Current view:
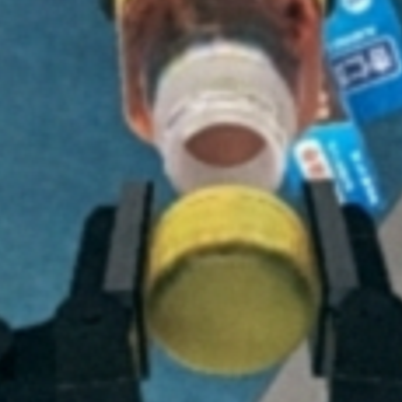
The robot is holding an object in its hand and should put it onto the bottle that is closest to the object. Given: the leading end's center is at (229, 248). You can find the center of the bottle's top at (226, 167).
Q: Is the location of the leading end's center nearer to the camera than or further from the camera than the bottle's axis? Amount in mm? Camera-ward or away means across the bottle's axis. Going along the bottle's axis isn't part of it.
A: further, 6.8 mm
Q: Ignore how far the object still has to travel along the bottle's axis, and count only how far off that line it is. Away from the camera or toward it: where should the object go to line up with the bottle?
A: Toward it
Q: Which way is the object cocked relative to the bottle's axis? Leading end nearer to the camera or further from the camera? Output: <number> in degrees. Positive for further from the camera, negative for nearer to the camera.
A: -1
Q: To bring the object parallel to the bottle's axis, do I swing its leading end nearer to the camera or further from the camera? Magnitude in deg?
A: further, 1°
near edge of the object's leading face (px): (227, 182)
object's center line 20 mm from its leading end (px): (231, 315)
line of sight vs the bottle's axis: 31°
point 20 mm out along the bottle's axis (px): (228, 220)
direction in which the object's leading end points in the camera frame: [0.00, -0.57, 0.82]
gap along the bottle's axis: 19.8 mm
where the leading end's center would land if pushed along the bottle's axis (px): (227, 194)
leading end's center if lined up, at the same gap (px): (228, 220)
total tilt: 1°
